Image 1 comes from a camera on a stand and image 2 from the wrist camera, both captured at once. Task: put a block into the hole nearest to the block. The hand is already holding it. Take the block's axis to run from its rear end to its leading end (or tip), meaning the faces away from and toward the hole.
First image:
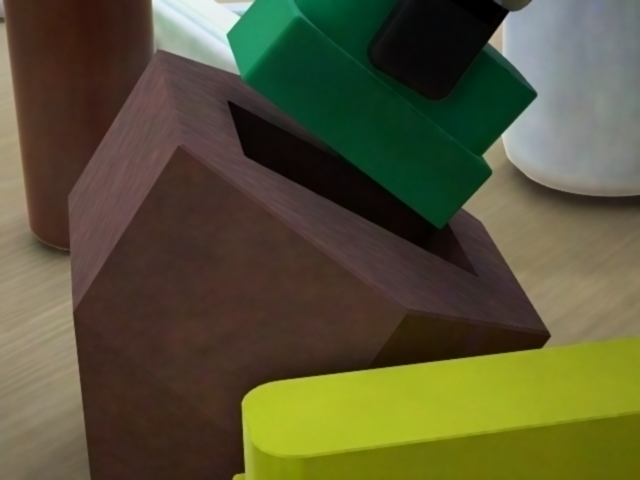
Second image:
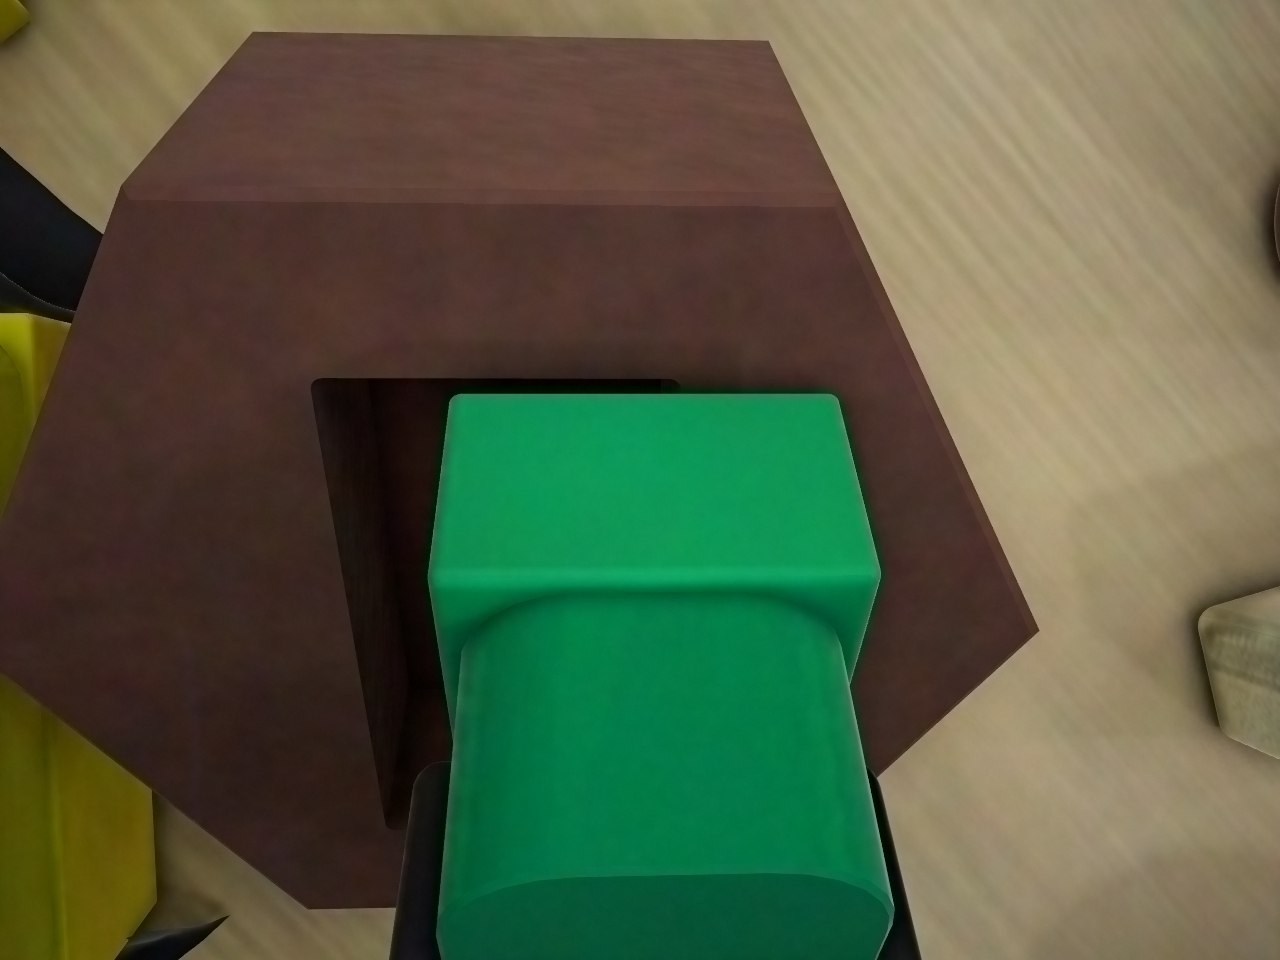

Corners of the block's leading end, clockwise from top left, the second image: (448, 393), (841, 393), (756, 794), (494, 798)
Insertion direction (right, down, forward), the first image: [-0.54, 0.79, 0.31]
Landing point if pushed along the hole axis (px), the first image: (319, 153)
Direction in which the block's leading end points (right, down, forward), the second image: [-0.04, -0.71, 0.71]
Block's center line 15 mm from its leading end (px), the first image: (375, 85)
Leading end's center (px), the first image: (333, 132)
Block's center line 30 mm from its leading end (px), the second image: (647, 937)
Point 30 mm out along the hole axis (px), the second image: (493, 889)
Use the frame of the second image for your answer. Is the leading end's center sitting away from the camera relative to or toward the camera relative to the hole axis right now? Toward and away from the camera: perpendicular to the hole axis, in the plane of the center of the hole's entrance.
Toward
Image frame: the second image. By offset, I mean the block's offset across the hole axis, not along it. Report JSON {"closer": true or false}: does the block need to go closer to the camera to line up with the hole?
{"closer": false}
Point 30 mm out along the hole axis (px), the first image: (423, 83)
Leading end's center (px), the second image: (634, 635)
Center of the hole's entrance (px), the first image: (352, 188)
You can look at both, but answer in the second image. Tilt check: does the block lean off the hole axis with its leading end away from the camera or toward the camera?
Toward
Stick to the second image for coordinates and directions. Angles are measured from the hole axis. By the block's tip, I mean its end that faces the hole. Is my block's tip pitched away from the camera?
No.
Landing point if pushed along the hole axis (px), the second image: (632, 591)
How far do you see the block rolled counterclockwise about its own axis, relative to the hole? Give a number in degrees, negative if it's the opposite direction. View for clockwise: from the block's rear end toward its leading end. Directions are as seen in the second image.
0
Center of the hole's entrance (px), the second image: (511, 639)
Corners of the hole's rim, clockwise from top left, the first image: (226, 99), (443, 215), (479, 278), (244, 156)
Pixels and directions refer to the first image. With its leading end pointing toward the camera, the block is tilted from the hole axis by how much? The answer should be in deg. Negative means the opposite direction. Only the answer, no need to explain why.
+3
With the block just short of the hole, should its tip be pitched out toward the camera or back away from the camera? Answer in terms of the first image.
Back away from the camera
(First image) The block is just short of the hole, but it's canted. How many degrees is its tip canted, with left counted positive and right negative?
+8°
